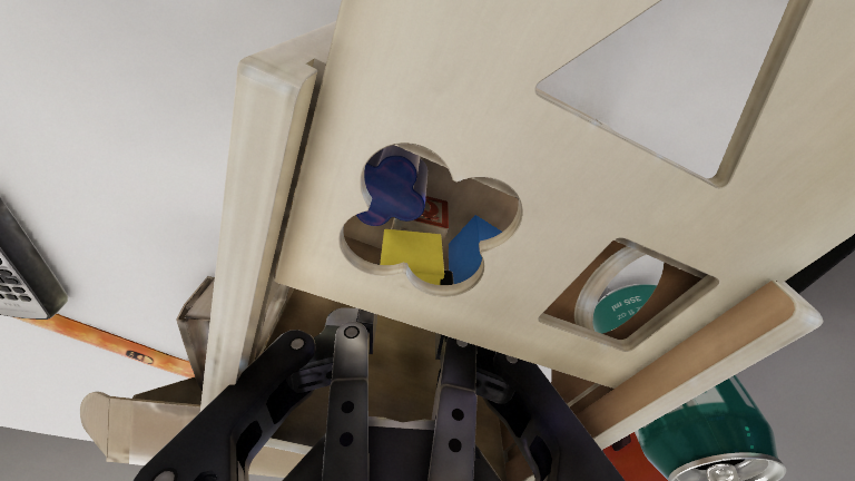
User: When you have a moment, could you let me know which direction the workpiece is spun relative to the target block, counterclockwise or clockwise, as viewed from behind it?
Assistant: Counterclockwise

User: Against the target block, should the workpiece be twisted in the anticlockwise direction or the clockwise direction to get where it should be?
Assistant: clockwise

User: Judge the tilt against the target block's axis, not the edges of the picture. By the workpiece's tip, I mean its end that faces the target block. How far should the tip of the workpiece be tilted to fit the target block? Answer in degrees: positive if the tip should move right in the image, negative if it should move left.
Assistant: +4°

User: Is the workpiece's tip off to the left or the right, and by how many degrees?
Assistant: The left, 4°

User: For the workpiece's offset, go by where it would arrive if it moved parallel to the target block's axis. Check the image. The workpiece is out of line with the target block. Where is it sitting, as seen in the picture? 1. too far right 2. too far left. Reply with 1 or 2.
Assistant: 2
